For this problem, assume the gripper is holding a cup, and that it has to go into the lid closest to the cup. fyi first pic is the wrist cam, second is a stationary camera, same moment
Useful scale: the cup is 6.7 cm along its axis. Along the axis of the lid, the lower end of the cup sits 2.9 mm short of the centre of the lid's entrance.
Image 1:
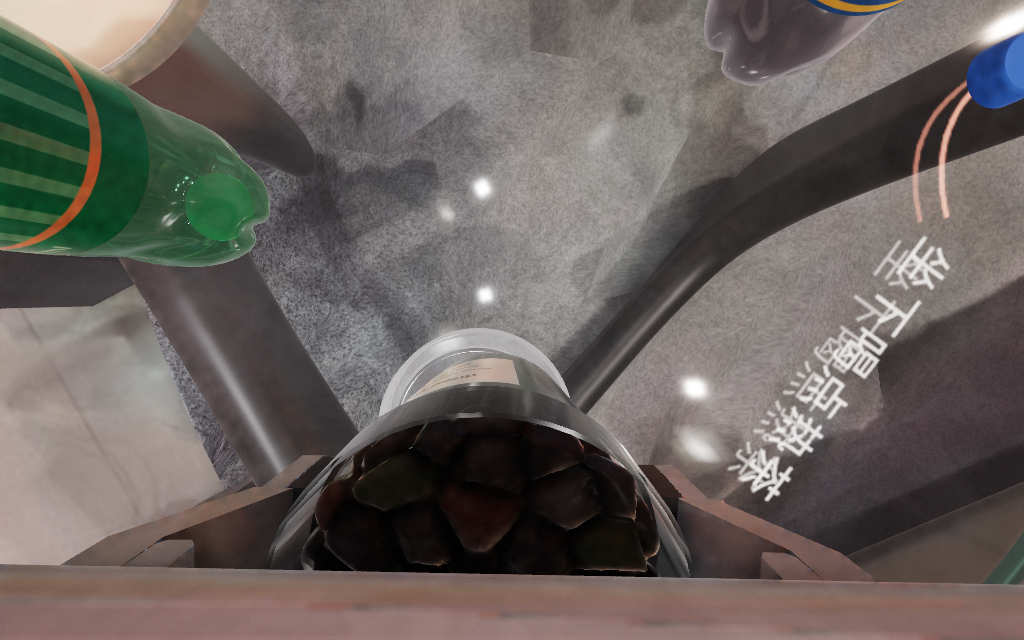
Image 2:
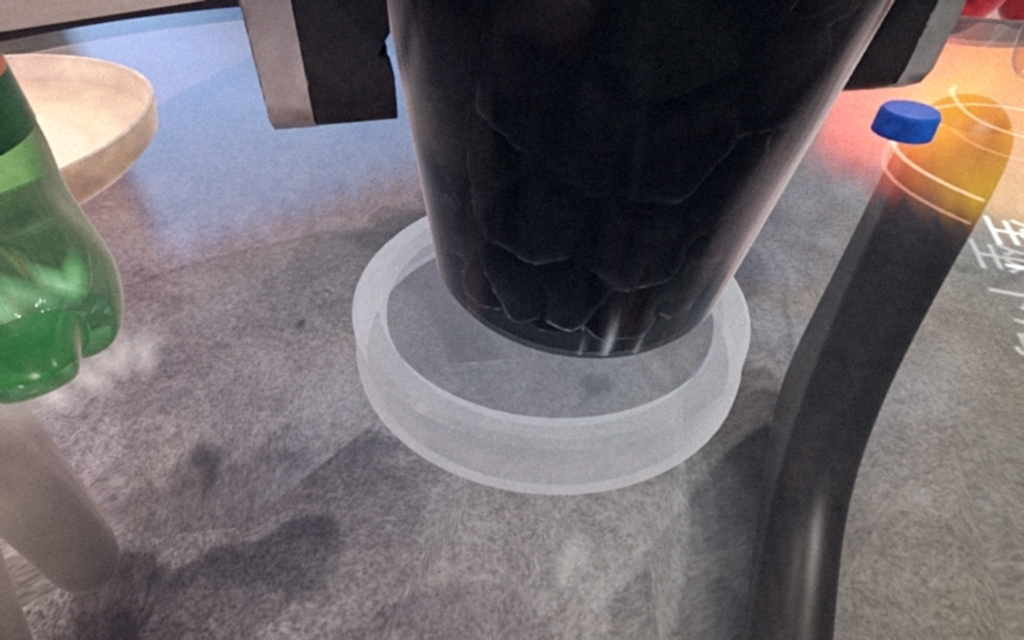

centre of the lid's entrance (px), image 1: (476, 431)
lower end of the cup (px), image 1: (494, 425)
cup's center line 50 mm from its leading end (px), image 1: (486, 535)
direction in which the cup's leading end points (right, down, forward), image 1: [-0.02, -0.14, 0.99]
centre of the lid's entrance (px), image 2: (549, 285)
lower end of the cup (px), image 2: (577, 256)
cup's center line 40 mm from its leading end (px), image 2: (615, 21)
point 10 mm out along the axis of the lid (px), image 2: (553, 238)
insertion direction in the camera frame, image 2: [-0.01, 0.75, 0.66]
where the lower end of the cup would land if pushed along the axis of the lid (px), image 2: (576, 268)
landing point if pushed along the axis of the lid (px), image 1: (494, 422)

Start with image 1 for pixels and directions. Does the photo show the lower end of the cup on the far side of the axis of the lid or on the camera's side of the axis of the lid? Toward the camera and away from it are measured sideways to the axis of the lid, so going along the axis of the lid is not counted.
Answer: camera's side

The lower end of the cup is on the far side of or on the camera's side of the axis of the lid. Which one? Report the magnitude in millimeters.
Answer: camera's side, 4.6 mm

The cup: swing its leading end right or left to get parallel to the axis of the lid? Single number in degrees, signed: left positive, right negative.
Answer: -1.7

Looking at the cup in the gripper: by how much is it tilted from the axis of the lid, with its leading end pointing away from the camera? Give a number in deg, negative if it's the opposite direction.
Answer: -4.1

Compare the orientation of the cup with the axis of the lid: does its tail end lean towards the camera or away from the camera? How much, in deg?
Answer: away, 4.1°
